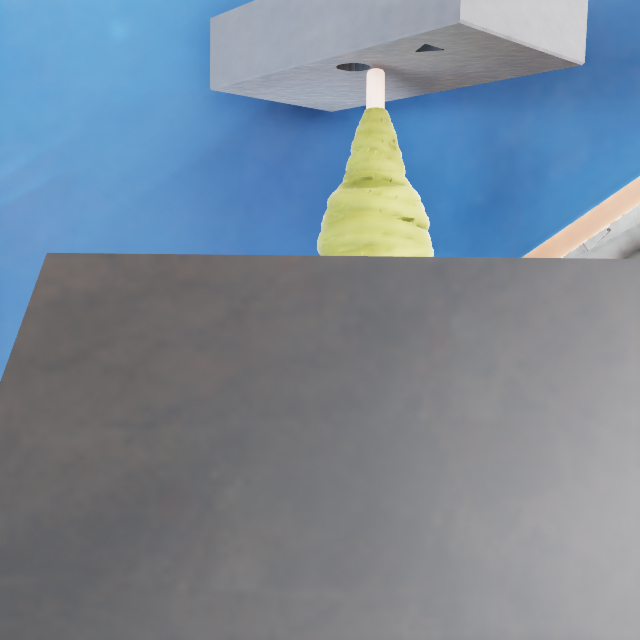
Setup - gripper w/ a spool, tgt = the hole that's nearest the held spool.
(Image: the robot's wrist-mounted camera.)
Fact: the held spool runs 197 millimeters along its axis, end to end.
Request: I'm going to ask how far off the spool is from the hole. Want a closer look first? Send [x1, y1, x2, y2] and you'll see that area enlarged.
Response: [290, 40, 450, 200]
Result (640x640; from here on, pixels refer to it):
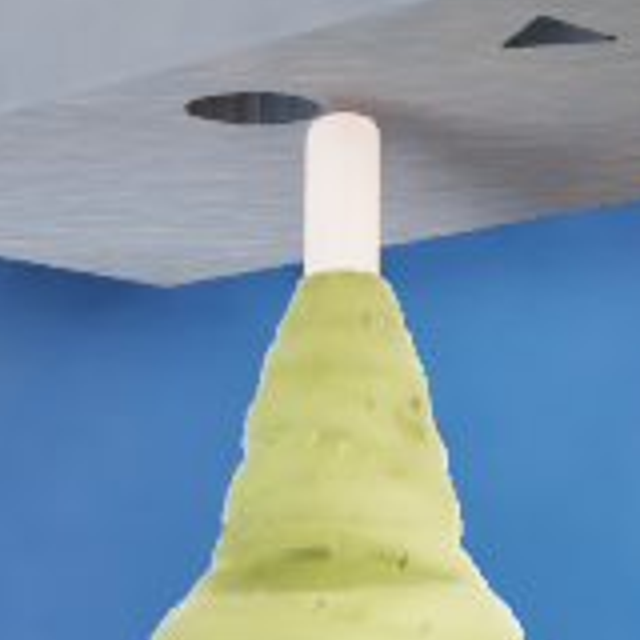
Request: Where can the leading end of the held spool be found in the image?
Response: (343, 124)
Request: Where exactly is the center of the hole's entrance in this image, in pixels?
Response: (254, 108)
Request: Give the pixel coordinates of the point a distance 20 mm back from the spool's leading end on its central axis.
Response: (339, 450)
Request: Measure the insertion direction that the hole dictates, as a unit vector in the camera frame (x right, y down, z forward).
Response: [0.02, -0.99, -0.11]
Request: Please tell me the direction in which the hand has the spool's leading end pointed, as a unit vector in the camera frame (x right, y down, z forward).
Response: [0.02, -1.00, 0.07]
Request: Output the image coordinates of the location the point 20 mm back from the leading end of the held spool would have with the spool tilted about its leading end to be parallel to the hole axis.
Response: (334, 463)
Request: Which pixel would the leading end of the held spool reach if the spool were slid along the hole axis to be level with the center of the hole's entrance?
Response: (343, 101)
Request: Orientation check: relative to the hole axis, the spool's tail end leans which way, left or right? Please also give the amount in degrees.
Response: right, 1°
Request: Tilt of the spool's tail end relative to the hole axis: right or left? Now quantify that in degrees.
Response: right, 1°
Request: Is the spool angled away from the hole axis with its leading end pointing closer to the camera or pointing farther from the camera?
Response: farther
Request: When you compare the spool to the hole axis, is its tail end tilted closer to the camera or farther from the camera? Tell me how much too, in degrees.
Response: closer, 10°
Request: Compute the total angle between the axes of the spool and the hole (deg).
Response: 10°
